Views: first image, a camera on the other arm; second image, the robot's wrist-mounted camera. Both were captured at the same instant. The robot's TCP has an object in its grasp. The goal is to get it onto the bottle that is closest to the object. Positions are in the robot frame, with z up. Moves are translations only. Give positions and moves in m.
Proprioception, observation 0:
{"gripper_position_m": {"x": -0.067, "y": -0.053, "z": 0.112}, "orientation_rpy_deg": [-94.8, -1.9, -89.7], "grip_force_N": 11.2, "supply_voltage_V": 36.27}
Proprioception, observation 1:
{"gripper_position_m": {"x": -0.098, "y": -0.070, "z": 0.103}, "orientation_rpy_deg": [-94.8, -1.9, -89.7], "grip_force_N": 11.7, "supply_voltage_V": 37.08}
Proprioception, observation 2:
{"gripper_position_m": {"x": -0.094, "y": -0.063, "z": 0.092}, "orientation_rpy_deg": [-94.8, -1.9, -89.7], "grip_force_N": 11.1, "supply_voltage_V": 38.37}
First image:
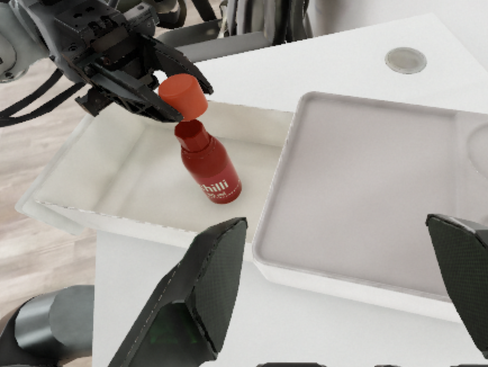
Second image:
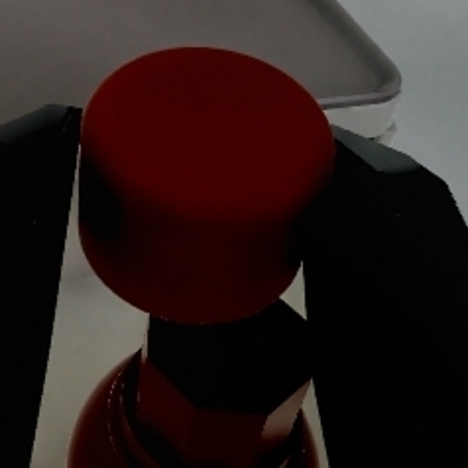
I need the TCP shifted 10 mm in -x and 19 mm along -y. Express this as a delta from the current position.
{"x": -0.010, "y": -0.019, "z": 0.000}
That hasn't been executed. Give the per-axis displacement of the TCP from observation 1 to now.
{"x": 0.004, "y": 0.007, "z": -0.011}
